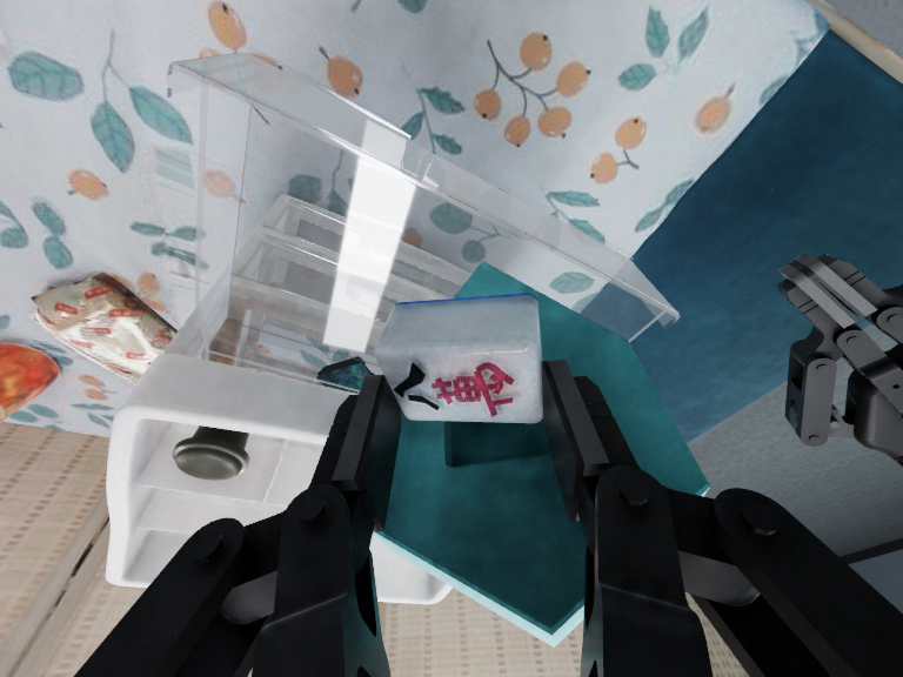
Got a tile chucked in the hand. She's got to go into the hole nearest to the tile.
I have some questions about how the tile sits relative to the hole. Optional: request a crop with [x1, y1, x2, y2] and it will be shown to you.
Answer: [270, 240, 650, 620]
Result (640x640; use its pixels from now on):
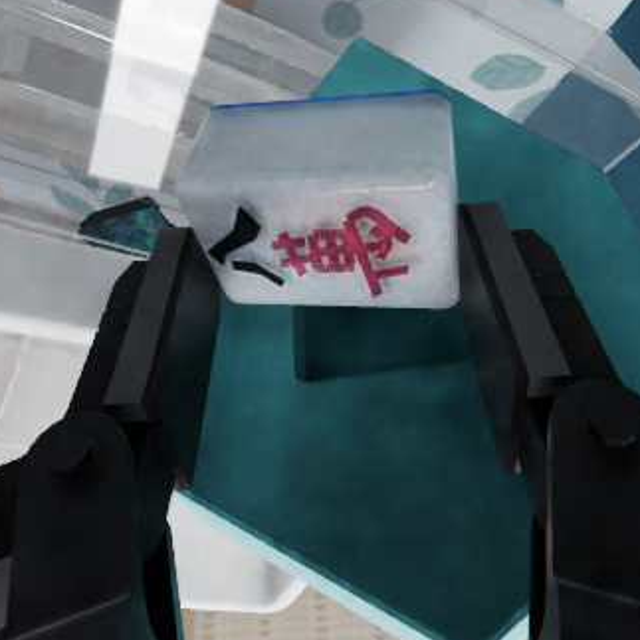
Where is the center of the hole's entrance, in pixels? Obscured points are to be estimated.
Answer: (408, 307)
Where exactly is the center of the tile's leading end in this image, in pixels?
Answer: (345, 263)
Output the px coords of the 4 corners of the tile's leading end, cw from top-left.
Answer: (255, 223), (458, 221), (458, 313), (229, 306)
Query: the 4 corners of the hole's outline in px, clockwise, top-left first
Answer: (291, 273), (510, 237), (551, 348), (294, 384)
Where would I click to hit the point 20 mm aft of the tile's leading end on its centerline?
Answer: (325, 192)
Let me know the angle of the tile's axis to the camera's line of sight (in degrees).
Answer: 40
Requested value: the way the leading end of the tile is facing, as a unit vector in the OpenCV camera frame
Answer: [0.22, 0.73, 0.65]
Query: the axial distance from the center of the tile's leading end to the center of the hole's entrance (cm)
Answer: 1.3
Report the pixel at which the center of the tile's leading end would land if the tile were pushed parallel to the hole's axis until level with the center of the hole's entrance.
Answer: (356, 300)
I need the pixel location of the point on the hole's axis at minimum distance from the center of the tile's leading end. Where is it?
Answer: (401, 269)
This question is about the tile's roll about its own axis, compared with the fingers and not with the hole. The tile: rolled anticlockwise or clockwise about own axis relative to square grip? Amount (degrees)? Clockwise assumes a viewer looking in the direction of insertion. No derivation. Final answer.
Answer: 11° clockwise
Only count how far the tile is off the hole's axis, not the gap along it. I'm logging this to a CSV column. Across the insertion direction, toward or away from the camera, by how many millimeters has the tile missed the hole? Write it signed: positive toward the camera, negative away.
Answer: -4
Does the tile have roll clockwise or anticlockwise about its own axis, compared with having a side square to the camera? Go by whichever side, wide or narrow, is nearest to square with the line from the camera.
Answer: clockwise
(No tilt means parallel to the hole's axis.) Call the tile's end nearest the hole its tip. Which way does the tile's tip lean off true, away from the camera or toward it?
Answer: Toward
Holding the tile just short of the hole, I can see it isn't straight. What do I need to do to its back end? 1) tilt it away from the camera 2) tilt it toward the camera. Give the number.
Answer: 2
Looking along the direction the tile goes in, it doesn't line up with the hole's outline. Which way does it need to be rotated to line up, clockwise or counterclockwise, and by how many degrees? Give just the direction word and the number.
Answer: counterclockwise 12
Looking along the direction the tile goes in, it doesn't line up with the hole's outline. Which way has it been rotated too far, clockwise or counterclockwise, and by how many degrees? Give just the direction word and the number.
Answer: clockwise 12
